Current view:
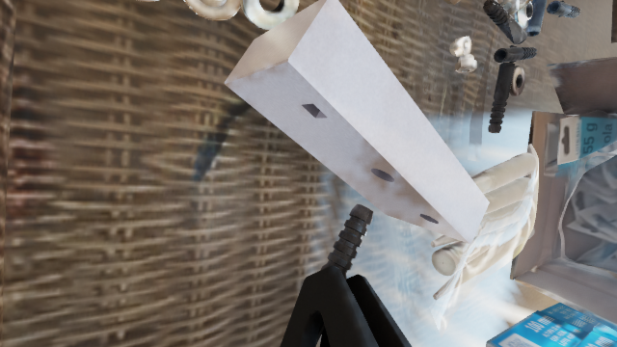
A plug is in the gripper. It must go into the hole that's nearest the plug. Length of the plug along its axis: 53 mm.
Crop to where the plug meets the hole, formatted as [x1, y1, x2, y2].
[310, 160, 450, 300]
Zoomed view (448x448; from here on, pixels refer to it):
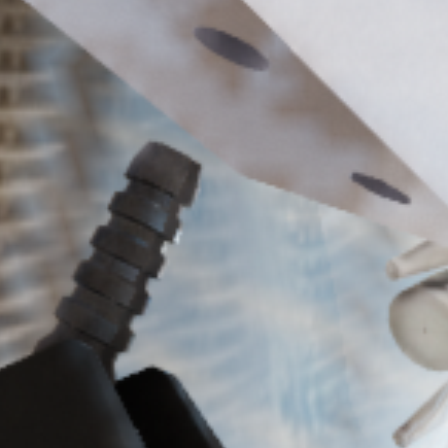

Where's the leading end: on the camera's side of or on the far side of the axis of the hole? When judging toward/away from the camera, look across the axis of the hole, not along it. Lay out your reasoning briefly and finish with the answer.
Leading end at [175, 152], hole at [231, 48]
Gap along the axis ≈ 14.2 mm
Pushed straight in, it lands at [228, 53]
Its miss has a component of 4.9 px away from the camera
Scale that way ≈ 2.35 px/mm
Offset = 4.9 / 2.35 = 2.1 mm
=> far side

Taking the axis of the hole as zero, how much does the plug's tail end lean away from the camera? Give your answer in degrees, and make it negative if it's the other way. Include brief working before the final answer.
If it were straight, the plug would be seen about 80° from end-on
It's seen about 79° from end-on
Its tail end leans 80 - 79 = 1° towards the camera, so its leading end points away from the camera
=> -1

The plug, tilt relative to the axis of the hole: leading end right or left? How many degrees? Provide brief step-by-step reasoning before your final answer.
Leading end at [175, 152]
20 mm back along its center line: [103, 304]
If it were straight, that would be at [96, 300]
The difference has a component of 8.2 px right
At about 8.78 px/mm, that's 8.2 / 8.78 = 0.9 mm
Its tail end leans asin(0.9 / 20) = 3° that way, so its leading end points left
=> 3° left
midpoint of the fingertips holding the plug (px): [76, 373]
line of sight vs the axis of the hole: 73°
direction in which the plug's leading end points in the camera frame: [0.46, -0.86, 0.21]
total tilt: 3°
